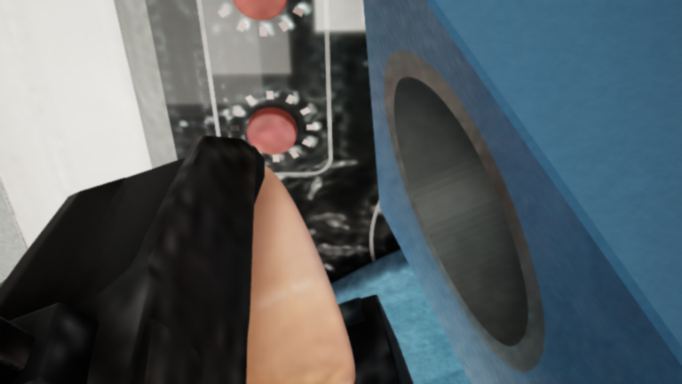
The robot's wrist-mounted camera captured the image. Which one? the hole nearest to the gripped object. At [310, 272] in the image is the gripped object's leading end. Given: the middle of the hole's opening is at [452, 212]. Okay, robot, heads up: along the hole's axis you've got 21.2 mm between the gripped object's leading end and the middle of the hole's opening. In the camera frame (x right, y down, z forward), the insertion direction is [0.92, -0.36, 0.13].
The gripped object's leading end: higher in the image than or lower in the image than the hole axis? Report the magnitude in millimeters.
0 mm
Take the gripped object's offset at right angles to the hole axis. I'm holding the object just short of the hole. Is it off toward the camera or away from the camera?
It's off away from the camera.
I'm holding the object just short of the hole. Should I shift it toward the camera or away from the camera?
I should shift it toward the camera.
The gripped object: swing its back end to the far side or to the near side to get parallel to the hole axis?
Far side
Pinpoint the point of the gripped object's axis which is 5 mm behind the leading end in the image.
[280, 285]
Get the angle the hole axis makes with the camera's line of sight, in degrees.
75°
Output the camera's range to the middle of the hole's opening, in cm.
10.1 cm
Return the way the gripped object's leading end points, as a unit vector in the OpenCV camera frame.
[0.90, -0.36, 0.23]
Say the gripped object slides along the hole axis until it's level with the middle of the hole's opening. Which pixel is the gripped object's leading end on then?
[433, 223]
